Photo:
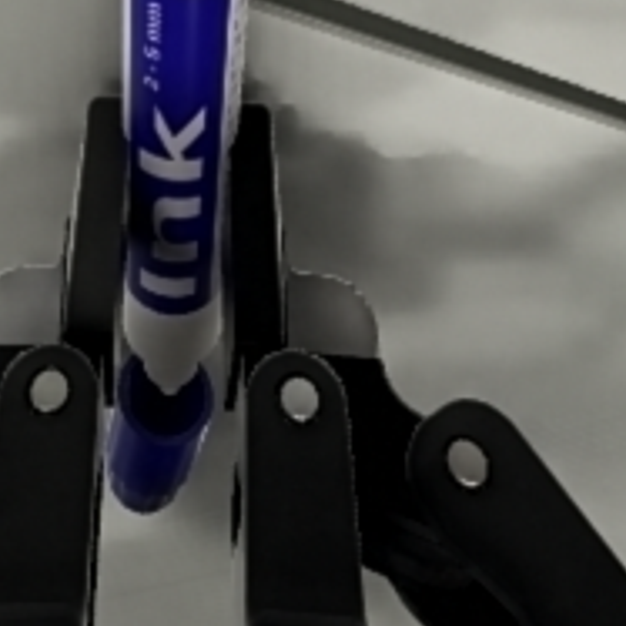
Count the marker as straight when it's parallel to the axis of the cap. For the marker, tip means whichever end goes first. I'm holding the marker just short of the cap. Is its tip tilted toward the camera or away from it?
Away from the camera.

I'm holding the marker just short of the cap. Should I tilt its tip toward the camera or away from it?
Toward the camera.

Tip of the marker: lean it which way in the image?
Left

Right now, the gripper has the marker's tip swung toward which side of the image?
Right
